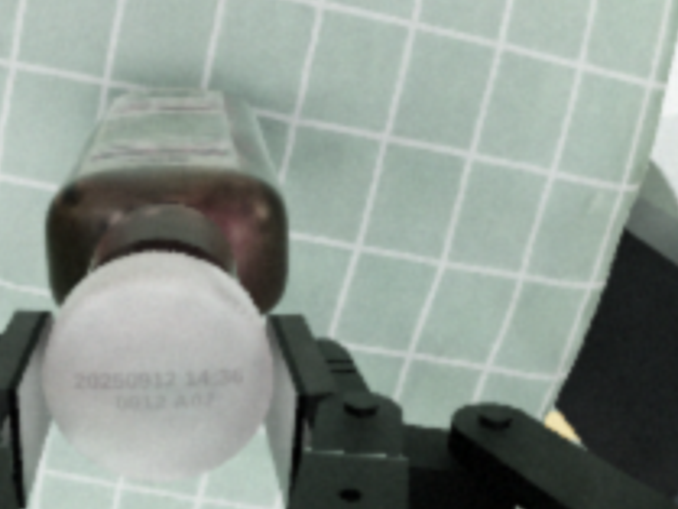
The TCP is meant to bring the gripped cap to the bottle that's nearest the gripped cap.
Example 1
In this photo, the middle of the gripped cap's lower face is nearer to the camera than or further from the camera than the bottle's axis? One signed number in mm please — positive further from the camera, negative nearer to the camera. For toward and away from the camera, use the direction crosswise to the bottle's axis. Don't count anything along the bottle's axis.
0.3
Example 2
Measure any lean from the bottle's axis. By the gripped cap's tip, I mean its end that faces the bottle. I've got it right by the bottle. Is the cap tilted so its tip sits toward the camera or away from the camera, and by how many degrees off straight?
Tip away from the camera, 5.4°
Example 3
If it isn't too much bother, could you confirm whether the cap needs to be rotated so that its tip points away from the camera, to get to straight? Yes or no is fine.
No
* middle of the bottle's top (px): x=160, y=314
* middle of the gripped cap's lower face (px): x=158, y=354
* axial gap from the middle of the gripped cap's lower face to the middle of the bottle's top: 17.4 mm
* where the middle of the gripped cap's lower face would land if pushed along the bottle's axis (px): x=162, y=315
